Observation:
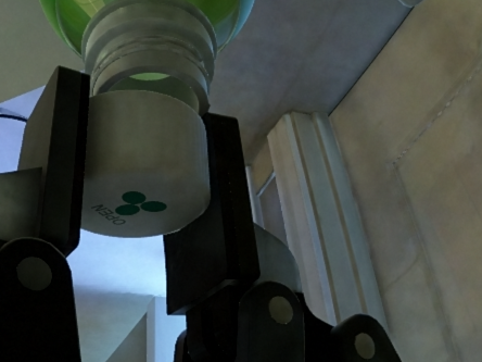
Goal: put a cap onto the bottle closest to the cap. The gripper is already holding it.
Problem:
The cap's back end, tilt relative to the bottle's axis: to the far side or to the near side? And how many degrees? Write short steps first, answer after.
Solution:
If it were straight, the cap would be seen about 46° from end-on
It's seen about 55° from end-on
Its back end leans 55 - 46 = 9° to the far side, so its leading end points to the near side
Answer: Far side, 9 degrees
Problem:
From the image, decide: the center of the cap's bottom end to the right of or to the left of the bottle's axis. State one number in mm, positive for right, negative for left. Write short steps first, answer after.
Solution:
Leading end at (131, 132), bottle at (150, 110)
Gap along the axis ≈ 6.7 mm
Pushed straight on, it lands at (132, 110)
Its miss has a component of 18.6 px left
Scale that way ≈ 4.72 px/mm
Offset = 18.6 / 4.72 = 3.9 mm
Answer: -3.9
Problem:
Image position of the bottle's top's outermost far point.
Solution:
(150, 150)
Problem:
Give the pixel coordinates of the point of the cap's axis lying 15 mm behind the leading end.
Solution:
(130, 197)
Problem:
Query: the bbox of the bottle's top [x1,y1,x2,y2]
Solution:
[92, 65, 209, 150]
